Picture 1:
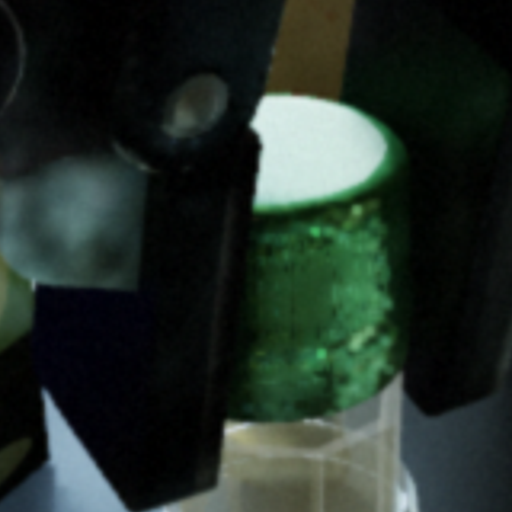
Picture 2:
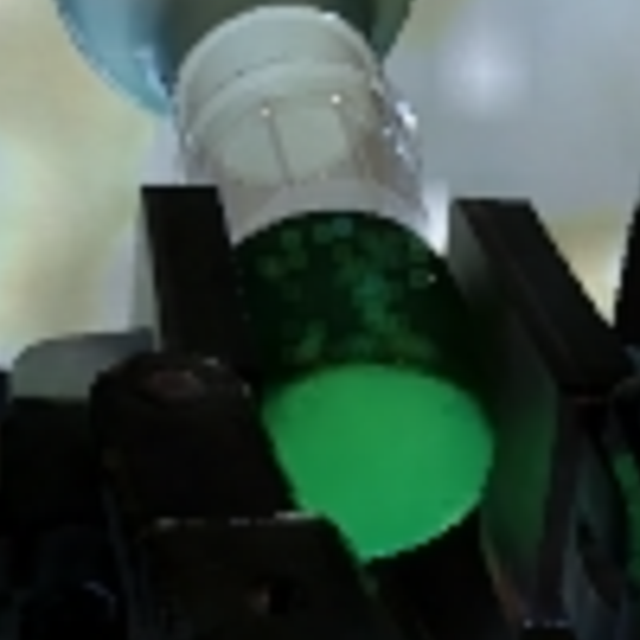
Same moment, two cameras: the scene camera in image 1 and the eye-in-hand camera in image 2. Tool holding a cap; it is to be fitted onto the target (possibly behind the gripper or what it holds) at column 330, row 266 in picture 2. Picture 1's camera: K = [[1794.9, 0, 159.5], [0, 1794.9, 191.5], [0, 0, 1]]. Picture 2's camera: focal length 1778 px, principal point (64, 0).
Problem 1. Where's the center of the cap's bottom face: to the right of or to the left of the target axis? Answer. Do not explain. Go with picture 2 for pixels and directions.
Left

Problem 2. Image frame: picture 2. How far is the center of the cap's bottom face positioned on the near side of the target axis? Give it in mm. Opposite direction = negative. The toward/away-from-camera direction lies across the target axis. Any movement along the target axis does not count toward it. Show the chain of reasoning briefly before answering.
Picture 2: leading end at (324, 315), target at (330, 266)
Picture 1: leading end at (268, 345), target at (287, 389)
Let g be the gap along the axis, d the offset away from picture 2's camera, and s the offset to the right in picture 2
s ≈ -1.9 mm
In picture 2 it looks 4.2 mm out along the axis: 0.61 g + 0.79 d + 0.01 s = 4.2
In picture 1 it looks -1.7 mm across the axis (right is positive): -0.77 d - 0.64 s = -1.7
Solving: g = 2.0 mm, d = 3.8 mm
=> -3.8

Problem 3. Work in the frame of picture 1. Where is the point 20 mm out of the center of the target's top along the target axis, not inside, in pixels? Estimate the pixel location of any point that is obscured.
(284, 192)

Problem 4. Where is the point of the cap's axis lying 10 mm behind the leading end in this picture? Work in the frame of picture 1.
(266, 248)

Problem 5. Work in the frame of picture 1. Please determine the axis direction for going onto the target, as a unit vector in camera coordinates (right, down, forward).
[0.04, 0.87, 0.49]

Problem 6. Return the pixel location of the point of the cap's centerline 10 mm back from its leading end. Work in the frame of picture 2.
(341, 386)

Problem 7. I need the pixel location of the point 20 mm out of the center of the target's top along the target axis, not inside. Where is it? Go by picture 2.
(372, 406)

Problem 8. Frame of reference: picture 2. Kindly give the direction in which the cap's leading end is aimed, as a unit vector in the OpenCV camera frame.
[-0.03, -0.48, 0.88]

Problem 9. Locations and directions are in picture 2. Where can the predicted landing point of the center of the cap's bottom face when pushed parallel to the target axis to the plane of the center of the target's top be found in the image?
(320, 301)

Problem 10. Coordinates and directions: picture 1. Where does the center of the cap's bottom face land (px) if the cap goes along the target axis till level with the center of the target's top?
(268, 364)

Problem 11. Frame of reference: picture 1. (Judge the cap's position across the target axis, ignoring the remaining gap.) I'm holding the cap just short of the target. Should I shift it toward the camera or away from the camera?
I should shift it toward the camera.

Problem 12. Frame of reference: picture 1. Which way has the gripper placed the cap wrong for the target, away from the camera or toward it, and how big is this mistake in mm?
Away from the camera, 3.8 mm.
